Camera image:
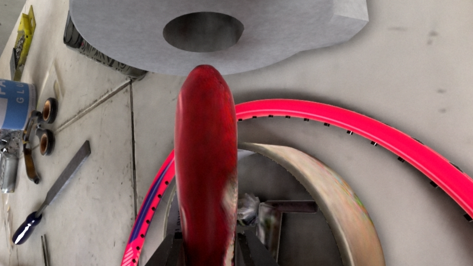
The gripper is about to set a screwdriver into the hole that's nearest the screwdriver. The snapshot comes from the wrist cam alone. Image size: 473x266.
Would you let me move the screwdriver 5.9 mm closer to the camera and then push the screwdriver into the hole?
Not yet. Tilt the screwdriver's back end 3° closer to the camera, pivoting on its leading end. Then make that move, and guide it straight in.
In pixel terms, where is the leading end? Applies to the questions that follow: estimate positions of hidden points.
(204, 66)
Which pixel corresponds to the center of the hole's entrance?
(204, 34)
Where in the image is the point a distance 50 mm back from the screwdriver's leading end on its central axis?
(208, 221)
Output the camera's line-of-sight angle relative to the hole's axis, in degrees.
62°
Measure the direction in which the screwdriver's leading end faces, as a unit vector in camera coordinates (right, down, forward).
[-0.03, -0.99, 0.12]
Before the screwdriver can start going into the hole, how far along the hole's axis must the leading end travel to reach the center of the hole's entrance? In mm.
8.2 mm
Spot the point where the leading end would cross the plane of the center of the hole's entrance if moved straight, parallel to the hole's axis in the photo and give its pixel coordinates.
(203, 43)
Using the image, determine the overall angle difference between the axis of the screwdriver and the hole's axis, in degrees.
3°
